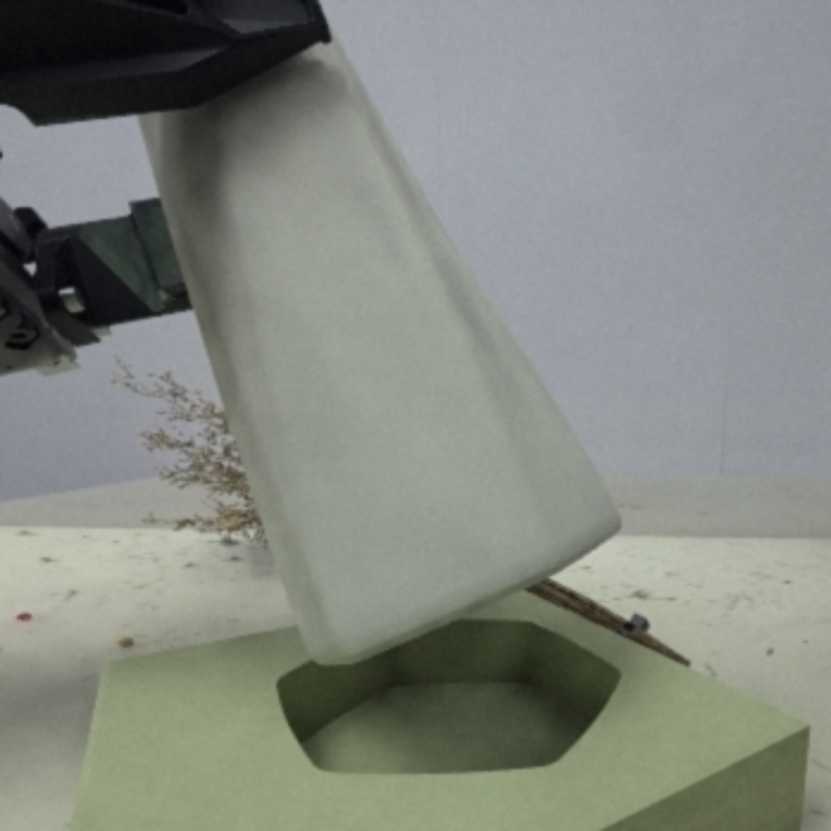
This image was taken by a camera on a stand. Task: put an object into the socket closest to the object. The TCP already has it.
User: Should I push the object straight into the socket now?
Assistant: No. Swing the object's tail end 22° right and 14° to the near side, pivoting on its bottom. Shift the object 4.9 mm left and 2.3 mm to the near side. Then push it straight in.
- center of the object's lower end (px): (470, 597)
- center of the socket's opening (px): (450, 676)
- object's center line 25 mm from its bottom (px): (425, 494)
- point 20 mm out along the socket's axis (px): (448, 589)
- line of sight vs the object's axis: 86°
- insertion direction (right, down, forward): [0.01, 0.98, 0.18]
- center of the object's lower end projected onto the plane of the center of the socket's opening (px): (472, 670)
